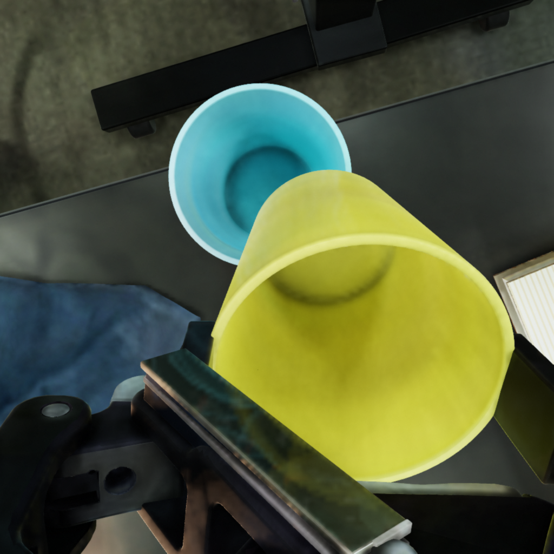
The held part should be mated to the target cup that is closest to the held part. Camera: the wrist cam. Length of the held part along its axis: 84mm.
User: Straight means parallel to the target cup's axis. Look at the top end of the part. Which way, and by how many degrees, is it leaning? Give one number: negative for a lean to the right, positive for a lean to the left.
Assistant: -4°

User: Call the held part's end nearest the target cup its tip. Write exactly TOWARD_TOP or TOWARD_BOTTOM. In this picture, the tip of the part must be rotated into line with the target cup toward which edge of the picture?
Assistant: TOWARD_BOTTOM

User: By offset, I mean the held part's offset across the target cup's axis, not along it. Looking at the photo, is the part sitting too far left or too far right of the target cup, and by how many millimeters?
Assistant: Too far right, 27.4 mm

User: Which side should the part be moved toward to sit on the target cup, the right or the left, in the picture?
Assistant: left

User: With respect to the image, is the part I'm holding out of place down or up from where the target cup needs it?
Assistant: down
